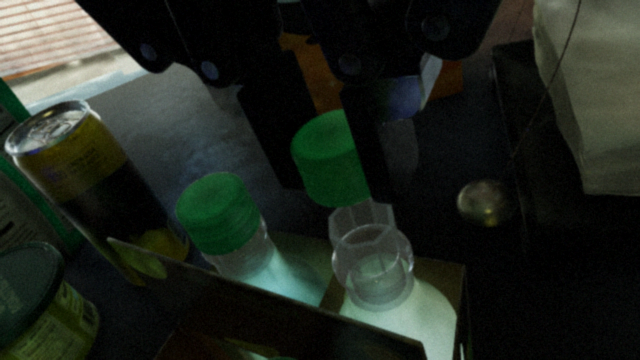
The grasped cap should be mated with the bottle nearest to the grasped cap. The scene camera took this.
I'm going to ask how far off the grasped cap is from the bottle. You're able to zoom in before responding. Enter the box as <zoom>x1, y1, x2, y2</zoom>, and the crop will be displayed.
<zoom>230, 130, 410, 310</zoom>
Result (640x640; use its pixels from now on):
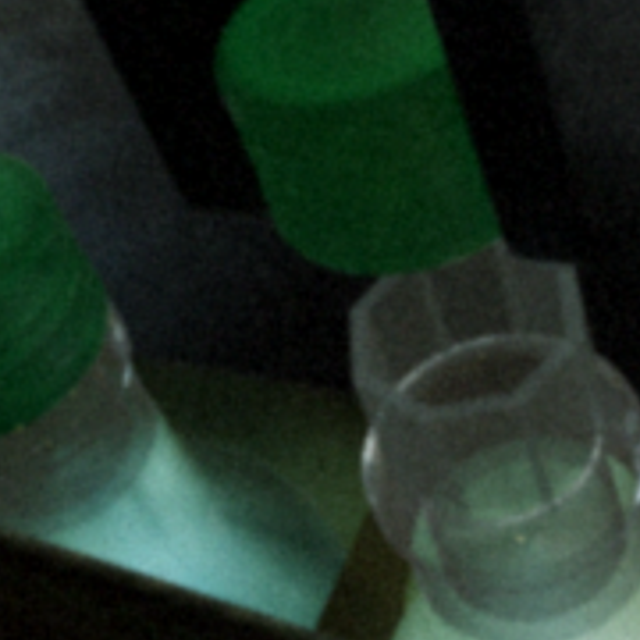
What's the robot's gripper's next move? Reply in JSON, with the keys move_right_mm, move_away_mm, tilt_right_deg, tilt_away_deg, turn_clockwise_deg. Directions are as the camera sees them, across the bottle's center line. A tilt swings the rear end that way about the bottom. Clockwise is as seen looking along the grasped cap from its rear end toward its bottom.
{"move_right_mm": -0.4, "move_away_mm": -11.4, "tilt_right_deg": 2, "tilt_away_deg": -3, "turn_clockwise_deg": 0}
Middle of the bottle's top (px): (462, 322)
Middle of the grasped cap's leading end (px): (422, 179)
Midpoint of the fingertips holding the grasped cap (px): (425, 163)
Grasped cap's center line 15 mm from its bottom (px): (371, 39)
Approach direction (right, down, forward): [0.26, 0.71, 0.65]
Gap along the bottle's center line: 6 mm
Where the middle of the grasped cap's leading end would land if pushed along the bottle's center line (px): (437, 227)
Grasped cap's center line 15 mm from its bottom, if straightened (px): (379, 43)
